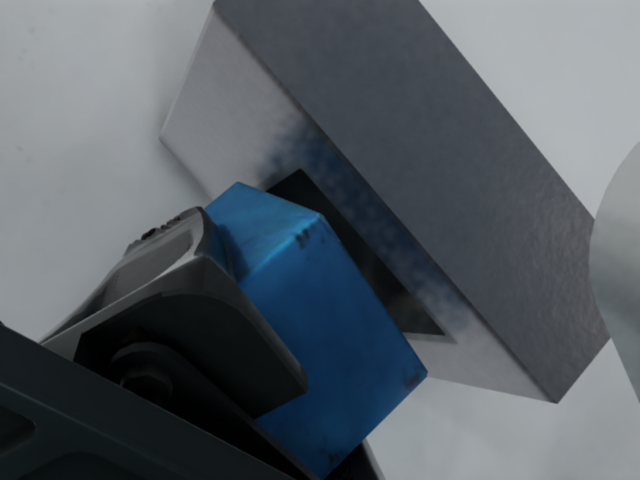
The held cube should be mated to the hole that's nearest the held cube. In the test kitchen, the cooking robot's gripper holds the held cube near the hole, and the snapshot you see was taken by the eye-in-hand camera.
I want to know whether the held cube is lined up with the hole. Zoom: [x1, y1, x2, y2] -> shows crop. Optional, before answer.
[160, 30, 550, 420]
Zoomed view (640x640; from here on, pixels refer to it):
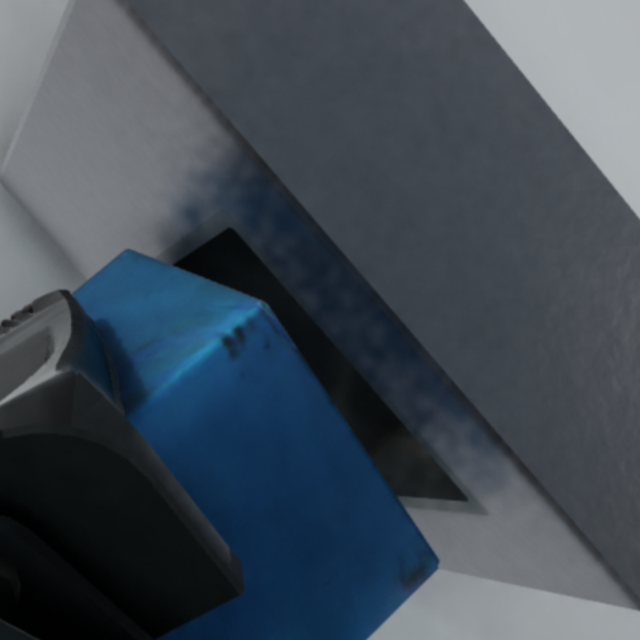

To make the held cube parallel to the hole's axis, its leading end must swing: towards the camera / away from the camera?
away

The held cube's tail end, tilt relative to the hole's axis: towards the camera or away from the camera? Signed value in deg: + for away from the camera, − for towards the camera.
3.9

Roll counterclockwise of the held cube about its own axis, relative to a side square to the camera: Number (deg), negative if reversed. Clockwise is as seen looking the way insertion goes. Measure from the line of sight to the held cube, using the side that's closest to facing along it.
-29.0

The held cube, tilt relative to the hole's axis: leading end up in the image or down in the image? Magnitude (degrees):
3.2° down

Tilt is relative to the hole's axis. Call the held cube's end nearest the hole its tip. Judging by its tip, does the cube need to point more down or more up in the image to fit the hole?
up

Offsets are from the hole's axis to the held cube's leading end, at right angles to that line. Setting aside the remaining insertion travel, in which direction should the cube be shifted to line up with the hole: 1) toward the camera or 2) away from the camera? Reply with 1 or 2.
2

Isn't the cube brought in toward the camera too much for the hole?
Yes

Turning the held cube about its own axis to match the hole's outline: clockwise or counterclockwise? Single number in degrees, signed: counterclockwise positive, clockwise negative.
18.7
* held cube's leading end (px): (276, 395)
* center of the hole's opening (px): (291, 379)
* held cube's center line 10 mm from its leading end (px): (227, 439)
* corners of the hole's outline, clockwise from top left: (147, 281), (231, 226), (472, 502), (335, 490)
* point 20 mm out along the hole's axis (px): (201, 467)
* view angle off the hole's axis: 73.3°
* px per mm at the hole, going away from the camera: 1.8
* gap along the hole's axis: 5.5 mm
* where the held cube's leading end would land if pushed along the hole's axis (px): (301, 370)
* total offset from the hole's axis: 7.0 mm
